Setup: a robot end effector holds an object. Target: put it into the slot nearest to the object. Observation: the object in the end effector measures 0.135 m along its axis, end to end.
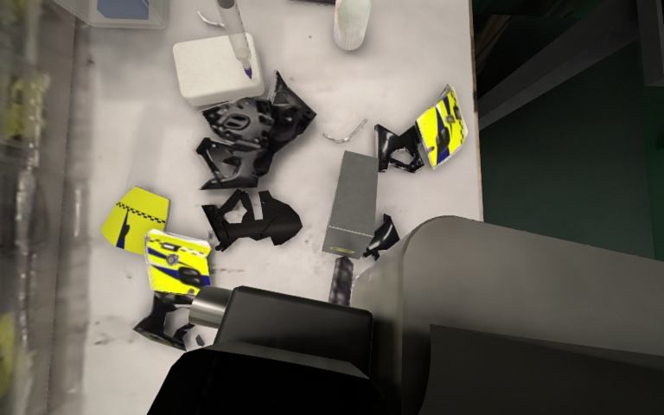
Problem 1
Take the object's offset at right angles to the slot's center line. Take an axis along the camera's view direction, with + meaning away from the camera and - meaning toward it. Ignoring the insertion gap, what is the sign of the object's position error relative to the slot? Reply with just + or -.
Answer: +

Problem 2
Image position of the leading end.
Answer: (344, 255)

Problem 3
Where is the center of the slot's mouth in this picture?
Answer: (342, 250)

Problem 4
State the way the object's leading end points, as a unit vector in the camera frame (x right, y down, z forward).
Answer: [0.15, -0.83, 0.54]

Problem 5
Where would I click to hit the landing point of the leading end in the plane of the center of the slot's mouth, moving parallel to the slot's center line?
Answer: (344, 255)

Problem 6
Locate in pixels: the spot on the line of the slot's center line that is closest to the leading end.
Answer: (342, 250)
